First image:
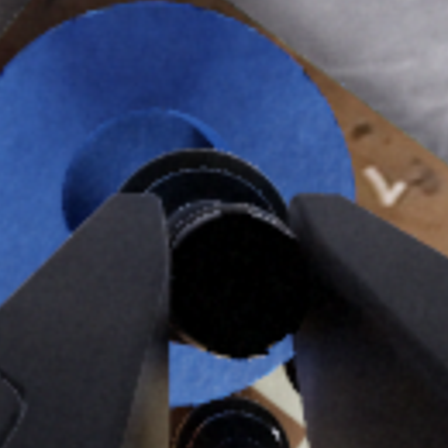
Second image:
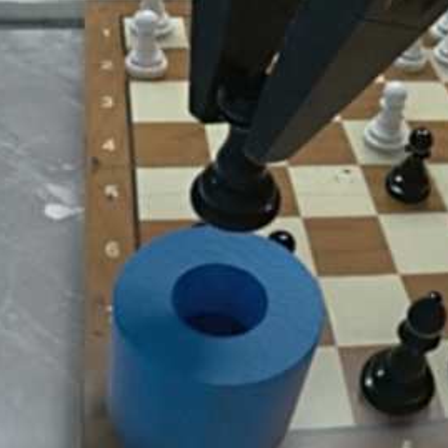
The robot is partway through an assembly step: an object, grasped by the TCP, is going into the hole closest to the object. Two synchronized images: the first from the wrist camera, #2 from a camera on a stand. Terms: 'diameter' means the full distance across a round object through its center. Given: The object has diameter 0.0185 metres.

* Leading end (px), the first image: (196, 244)
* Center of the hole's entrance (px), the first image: (154, 201)
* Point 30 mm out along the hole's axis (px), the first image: (181, 225)
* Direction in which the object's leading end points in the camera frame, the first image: [0.04, 0.11, 0.99]
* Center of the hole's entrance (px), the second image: (219, 298)
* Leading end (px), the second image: (234, 203)
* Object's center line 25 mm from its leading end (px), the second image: (249, 99)
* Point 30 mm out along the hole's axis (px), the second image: (236, 193)
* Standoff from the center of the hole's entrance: 25 mm
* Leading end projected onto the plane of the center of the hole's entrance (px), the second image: (221, 288)
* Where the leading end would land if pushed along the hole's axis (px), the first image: (172, 221)
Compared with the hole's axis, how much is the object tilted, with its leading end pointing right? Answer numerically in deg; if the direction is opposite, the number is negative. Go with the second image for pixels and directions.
0
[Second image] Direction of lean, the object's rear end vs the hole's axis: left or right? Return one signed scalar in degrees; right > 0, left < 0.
0
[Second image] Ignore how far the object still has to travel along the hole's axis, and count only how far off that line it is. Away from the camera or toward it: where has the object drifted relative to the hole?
Away from it
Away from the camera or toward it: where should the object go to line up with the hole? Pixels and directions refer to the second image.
Toward it
